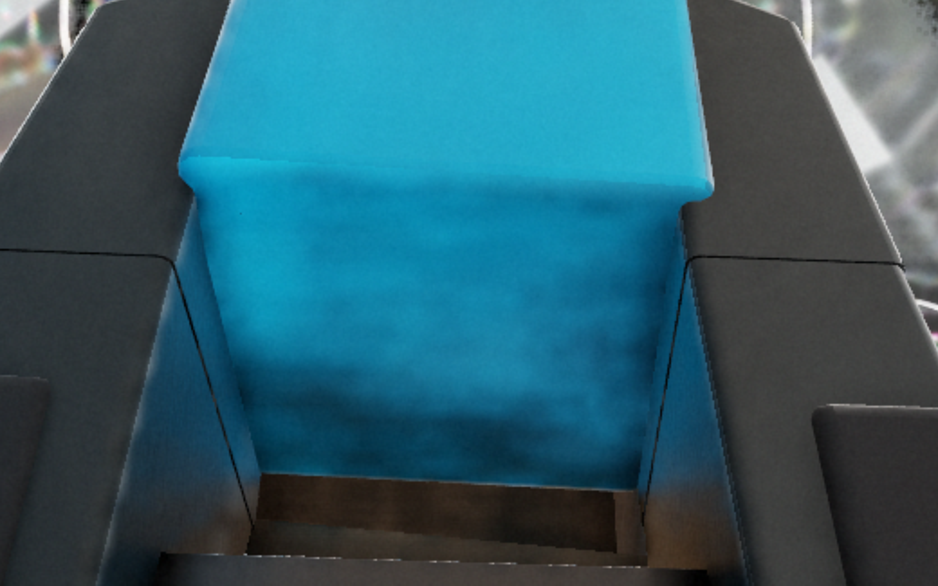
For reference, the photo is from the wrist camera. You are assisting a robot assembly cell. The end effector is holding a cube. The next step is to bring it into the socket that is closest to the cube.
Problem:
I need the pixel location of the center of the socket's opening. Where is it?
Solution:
(466, 364)
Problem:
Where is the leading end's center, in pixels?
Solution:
(446, 327)
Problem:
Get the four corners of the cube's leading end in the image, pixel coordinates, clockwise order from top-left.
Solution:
(286, 179), (630, 208), (646, 510), (217, 476)
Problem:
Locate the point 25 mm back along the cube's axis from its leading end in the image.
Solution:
(465, 77)
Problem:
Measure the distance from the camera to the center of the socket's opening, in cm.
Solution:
10.3 cm
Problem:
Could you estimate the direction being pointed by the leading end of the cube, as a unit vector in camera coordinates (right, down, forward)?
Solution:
[-0.06, 0.71, 0.70]
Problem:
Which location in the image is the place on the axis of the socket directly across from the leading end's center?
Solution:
(474, 334)
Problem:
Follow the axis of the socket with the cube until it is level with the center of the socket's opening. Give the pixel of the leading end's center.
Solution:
(439, 356)
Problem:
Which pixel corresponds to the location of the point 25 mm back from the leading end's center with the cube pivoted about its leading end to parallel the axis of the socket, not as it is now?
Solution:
(505, 79)
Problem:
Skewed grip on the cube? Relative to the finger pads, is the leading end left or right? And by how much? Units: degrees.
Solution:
left, 1 deg
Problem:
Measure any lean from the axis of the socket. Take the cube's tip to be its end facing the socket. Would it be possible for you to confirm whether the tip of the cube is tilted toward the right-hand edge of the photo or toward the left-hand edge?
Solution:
It is tilted toward the right-hand edge.
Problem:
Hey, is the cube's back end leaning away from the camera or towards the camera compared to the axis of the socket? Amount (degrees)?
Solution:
towards, 2 deg
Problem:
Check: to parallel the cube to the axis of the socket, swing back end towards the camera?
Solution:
no
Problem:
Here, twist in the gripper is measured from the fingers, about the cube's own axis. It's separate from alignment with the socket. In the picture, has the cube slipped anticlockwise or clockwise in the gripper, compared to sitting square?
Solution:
clockwise
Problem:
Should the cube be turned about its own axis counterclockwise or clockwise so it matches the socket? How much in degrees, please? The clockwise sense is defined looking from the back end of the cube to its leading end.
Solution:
counterclockwise, 1 deg
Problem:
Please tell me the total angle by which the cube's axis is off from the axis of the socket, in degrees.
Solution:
6 deg
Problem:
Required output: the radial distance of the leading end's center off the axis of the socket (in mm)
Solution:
2.2 mm
